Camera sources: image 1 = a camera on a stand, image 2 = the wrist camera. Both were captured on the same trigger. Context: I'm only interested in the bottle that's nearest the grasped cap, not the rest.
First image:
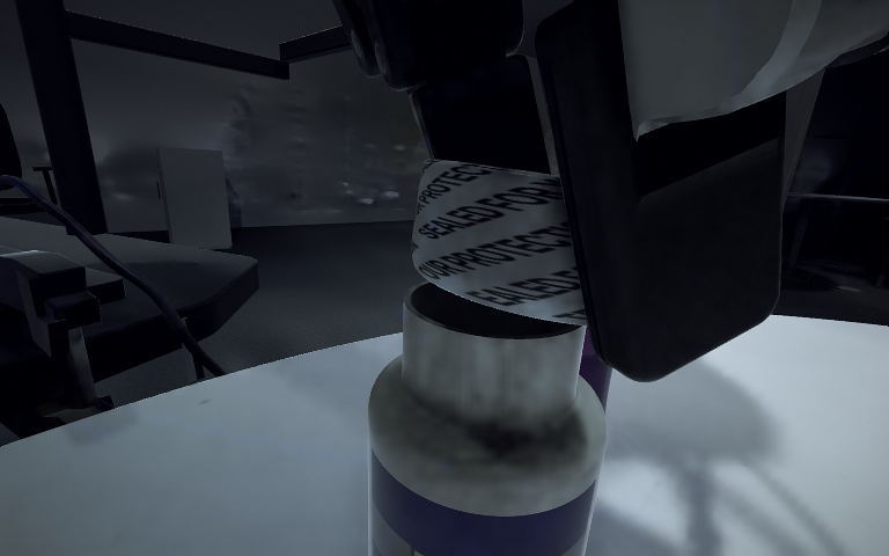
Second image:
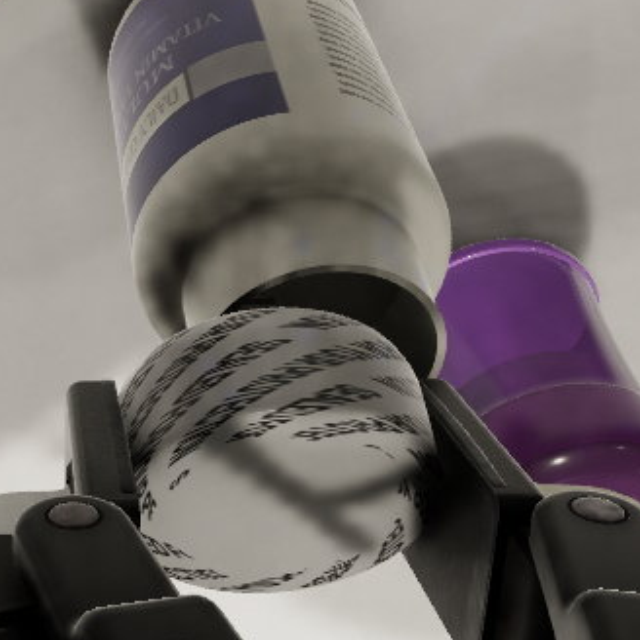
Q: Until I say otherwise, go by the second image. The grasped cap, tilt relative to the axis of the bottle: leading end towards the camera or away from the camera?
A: towards

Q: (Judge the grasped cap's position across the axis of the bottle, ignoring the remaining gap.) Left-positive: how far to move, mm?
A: -8.8 mm

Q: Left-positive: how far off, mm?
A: 8.8 mm
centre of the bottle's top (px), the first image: (493, 300)
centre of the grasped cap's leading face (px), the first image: (529, 280)
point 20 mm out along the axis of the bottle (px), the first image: (503, 190)
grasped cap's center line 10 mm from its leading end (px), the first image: (543, 219)
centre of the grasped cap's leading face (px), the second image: (262, 407)
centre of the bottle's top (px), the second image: (320, 362)
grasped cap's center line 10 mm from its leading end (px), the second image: (272, 469)
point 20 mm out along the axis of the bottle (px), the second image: (352, 474)
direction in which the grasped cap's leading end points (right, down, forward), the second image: [-0.03, -0.72, 0.69]
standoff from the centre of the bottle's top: 6.5 mm
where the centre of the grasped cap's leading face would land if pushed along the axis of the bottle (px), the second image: (254, 372)
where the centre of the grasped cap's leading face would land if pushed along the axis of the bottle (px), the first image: (525, 316)

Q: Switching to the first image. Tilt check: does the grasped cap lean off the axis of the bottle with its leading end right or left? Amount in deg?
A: 6° left

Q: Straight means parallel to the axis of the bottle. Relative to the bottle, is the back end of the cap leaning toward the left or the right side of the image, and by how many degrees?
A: Toward the right side, 6 degrees
